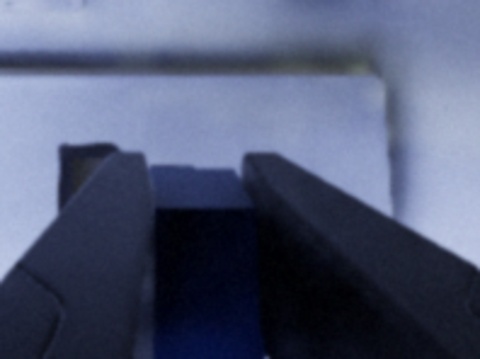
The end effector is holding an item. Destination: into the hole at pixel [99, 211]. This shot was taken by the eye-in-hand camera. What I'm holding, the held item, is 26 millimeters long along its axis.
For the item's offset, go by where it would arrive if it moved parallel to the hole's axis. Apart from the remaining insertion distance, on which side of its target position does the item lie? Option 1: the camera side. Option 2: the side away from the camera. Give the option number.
1

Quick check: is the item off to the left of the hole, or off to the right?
It's off to the right.
